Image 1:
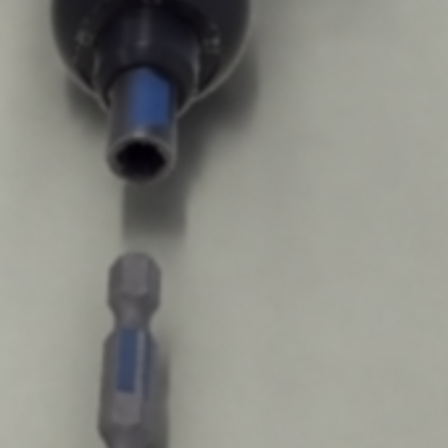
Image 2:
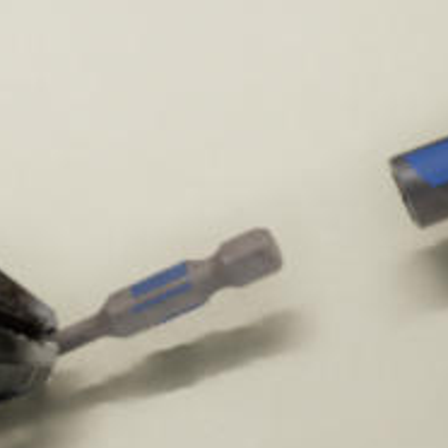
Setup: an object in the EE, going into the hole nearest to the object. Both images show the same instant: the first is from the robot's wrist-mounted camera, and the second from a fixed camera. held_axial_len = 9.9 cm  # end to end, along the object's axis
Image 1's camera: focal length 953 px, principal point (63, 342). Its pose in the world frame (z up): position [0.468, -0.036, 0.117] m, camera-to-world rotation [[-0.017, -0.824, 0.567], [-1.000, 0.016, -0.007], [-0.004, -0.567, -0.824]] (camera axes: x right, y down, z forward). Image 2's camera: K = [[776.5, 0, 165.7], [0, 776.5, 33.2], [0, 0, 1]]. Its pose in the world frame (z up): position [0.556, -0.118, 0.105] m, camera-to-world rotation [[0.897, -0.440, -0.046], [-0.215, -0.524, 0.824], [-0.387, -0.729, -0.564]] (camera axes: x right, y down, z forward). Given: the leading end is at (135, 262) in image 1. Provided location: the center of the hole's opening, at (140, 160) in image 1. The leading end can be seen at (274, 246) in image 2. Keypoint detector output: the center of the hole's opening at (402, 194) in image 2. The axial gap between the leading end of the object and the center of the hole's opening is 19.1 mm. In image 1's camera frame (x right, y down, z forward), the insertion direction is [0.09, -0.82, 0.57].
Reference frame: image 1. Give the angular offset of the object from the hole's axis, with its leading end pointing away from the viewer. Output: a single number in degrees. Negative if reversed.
-6
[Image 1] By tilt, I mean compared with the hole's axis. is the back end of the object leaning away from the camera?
yes
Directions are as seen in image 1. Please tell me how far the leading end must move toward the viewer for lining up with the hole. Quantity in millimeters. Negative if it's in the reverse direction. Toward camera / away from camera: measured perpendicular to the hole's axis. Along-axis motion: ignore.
1
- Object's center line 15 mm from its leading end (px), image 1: (130, 358)
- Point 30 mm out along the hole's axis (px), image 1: (129, 324)
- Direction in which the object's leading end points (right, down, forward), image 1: [0.09, -0.87, 0.48]
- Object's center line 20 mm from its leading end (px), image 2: (151, 301)
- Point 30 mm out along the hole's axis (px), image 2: (201, 268)
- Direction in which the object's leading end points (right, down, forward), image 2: [0.87, -0.46, -0.19]
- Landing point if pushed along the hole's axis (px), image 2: (404, 198)
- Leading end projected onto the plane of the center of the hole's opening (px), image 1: (142, 164)
